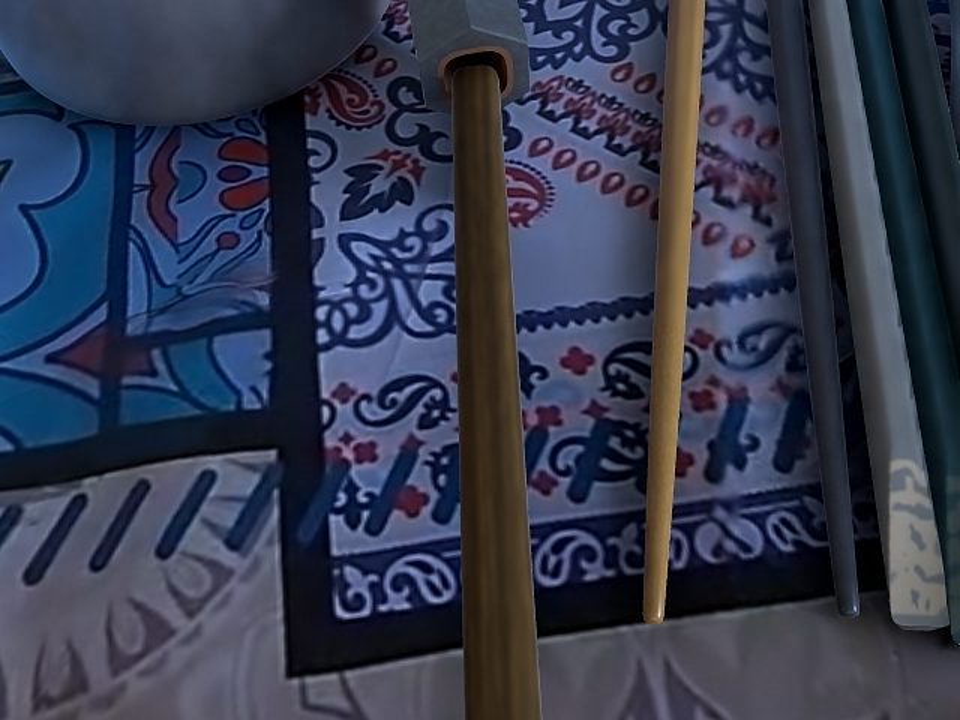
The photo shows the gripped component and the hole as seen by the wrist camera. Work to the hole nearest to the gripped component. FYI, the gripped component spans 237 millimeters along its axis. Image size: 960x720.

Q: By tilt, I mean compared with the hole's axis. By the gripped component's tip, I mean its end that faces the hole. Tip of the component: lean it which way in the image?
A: Left
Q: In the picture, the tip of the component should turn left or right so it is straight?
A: left
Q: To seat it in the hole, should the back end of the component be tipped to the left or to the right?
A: right
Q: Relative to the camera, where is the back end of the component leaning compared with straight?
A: Toward the camera
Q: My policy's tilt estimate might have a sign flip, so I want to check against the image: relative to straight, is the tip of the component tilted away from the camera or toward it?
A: The tip is tilted away from the camera.
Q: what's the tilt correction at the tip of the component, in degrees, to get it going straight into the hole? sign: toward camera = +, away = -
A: +10.0°
